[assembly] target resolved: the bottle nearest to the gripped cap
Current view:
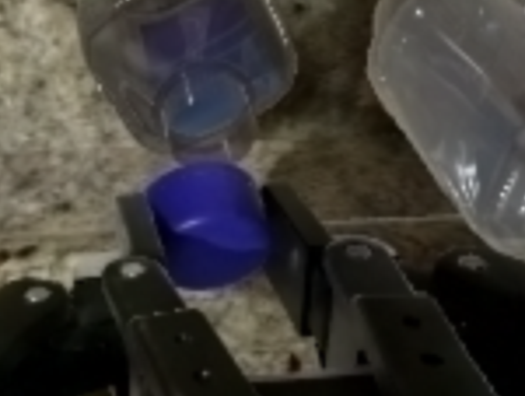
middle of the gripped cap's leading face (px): (198, 203)
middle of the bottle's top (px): (212, 136)
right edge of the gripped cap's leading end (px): (258, 188)
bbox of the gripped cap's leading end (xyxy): [138, 160, 258, 241]
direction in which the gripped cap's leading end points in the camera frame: [-0.07, -0.77, 0.63]
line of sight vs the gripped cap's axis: 50°
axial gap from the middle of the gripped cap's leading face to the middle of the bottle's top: 26.7 mm
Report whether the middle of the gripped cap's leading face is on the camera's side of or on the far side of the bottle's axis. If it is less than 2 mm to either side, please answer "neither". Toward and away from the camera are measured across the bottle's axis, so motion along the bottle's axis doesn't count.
neither
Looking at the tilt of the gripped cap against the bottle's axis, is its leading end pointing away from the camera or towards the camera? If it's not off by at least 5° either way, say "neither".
towards
